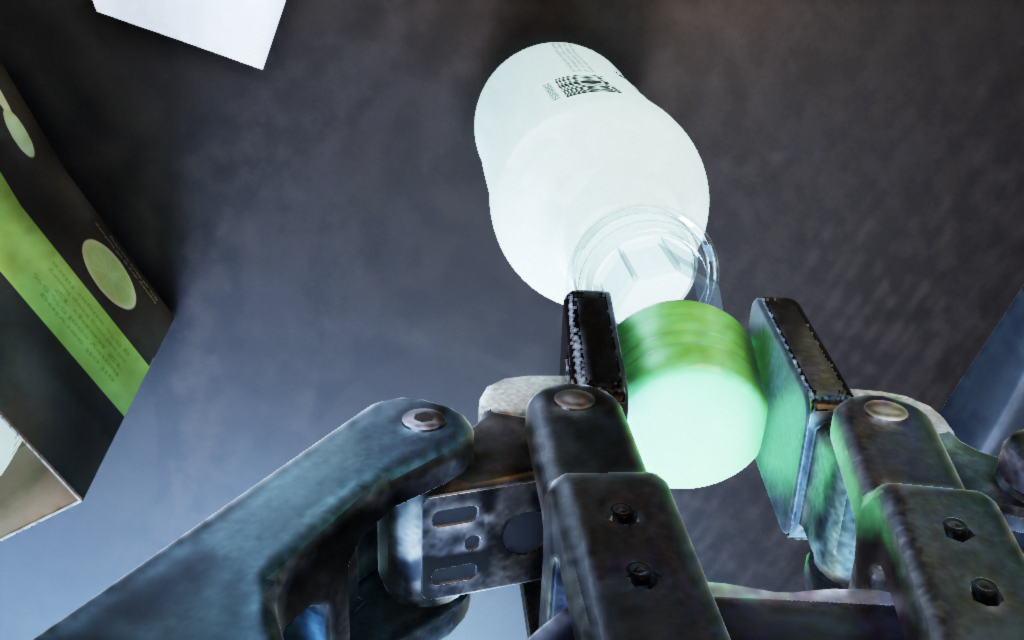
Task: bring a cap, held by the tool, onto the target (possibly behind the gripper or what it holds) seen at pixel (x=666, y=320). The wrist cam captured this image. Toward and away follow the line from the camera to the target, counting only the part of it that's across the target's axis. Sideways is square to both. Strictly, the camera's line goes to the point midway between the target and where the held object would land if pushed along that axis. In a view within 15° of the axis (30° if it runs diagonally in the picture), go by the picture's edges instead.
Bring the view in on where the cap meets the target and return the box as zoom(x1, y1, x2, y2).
zoom(510, 140, 850, 480)
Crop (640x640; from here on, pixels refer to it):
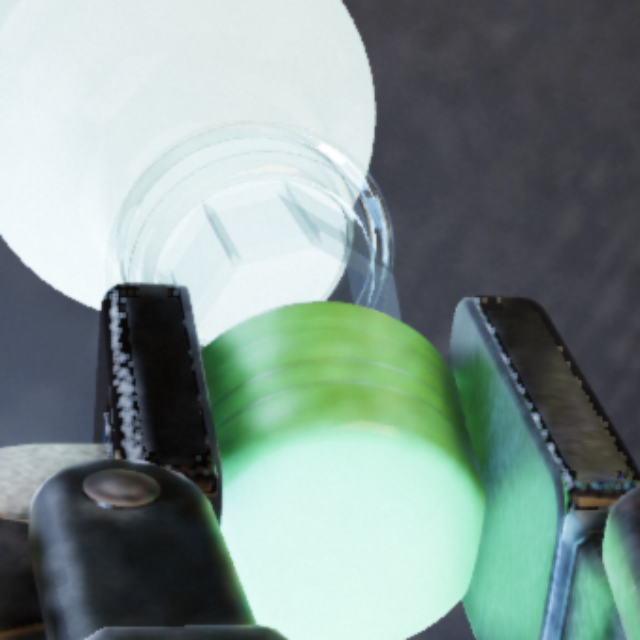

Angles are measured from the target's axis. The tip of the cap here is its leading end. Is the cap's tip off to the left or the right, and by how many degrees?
The right, 10°

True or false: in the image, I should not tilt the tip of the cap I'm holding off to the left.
False

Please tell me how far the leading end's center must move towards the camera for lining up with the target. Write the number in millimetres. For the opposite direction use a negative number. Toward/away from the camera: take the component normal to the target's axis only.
5.8

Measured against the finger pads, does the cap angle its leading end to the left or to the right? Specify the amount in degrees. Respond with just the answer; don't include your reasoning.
0°

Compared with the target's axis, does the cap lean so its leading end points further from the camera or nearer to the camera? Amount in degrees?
7° nearer

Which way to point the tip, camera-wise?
Away from the camera.
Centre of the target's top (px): (294, 340)
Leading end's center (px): (311, 418)
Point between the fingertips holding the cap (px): (311, 392)
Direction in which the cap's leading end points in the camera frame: [0.02, -0.55, 0.83]
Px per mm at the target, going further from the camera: 10.3
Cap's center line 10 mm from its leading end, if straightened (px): (338, 468)
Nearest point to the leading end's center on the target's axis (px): (302, 354)
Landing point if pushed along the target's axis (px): (303, 403)
